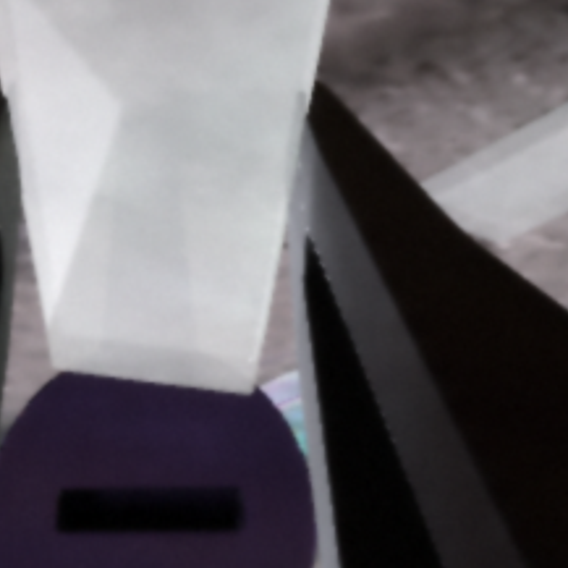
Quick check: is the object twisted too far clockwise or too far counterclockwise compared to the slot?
clockwise
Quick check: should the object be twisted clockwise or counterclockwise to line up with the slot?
counterclockwise
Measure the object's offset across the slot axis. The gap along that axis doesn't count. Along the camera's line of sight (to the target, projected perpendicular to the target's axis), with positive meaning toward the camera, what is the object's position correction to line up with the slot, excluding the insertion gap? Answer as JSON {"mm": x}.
{"mm": 10}
